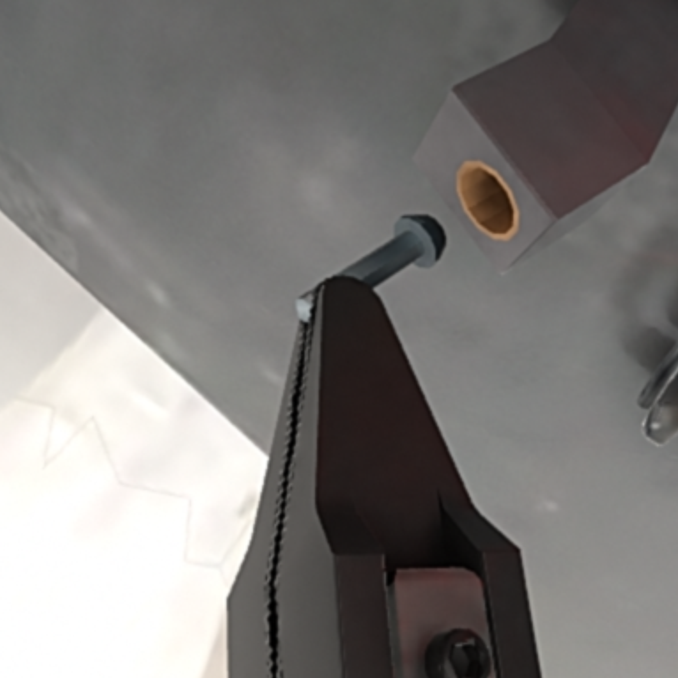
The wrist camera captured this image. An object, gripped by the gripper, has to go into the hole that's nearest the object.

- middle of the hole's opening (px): (486, 201)
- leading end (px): (433, 230)
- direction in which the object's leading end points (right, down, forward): [0.69, -0.48, 0.54]
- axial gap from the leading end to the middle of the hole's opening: 6.0 mm
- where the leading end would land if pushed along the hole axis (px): (466, 211)
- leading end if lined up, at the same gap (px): (452, 220)
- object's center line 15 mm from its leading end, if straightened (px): (343, 283)
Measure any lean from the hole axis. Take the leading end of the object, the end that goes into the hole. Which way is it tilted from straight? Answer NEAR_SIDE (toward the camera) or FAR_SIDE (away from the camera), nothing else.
FAR_SIDE
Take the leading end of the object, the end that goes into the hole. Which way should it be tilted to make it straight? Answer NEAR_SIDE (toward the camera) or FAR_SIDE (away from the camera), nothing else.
NEAR_SIDE
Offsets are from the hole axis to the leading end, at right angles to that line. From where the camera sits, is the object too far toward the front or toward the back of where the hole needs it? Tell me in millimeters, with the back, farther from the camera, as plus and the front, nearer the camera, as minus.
+5.3 mm
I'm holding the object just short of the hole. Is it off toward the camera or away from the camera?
It's off away from the camera.
